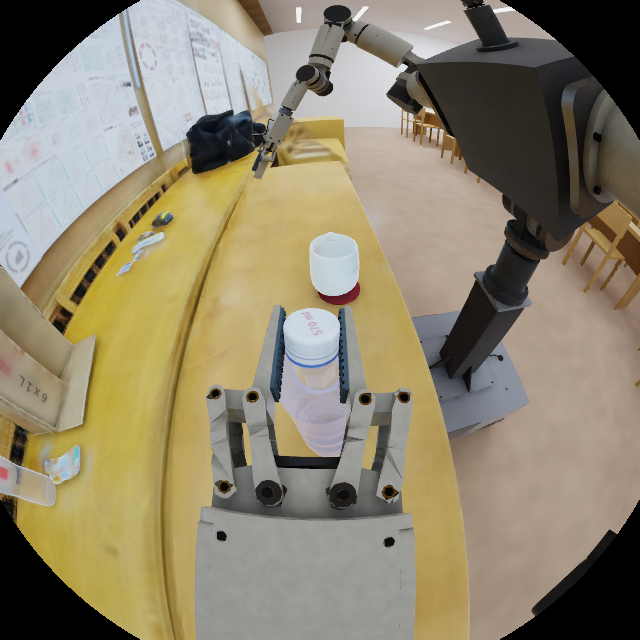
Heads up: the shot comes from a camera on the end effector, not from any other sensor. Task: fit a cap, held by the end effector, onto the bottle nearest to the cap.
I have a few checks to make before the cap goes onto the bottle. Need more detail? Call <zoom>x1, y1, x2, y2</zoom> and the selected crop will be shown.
<zoom>250, 290, 360, 400</zoom>
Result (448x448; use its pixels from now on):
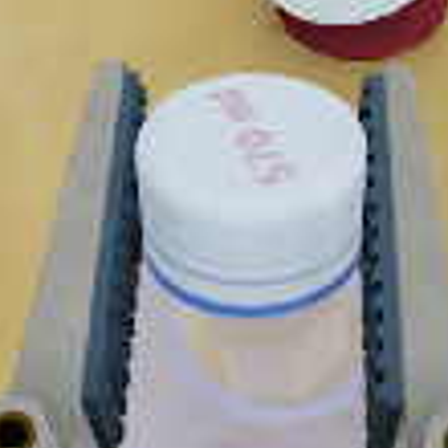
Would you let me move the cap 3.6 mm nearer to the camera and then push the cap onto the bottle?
Not yet. Tilt the cap's tail end 7.5° to the left and 13.6° nearer to the camera, pivoting on its lower end. Then make that move, and slide it straight on.
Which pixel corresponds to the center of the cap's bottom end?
(253, 241)
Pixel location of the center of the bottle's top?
(259, 279)
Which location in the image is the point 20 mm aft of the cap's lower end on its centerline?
(251, 138)
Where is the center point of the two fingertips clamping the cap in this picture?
(254, 115)
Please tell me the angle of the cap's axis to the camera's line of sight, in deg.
46.6°
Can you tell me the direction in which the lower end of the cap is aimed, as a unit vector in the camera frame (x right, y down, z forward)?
[-0.01, 0.80, 0.60]
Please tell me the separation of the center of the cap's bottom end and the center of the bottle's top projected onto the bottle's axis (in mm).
5.9 mm
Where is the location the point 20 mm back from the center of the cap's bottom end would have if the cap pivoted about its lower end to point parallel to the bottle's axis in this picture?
(237, 165)
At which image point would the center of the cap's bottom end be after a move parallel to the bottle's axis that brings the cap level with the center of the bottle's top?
(257, 260)
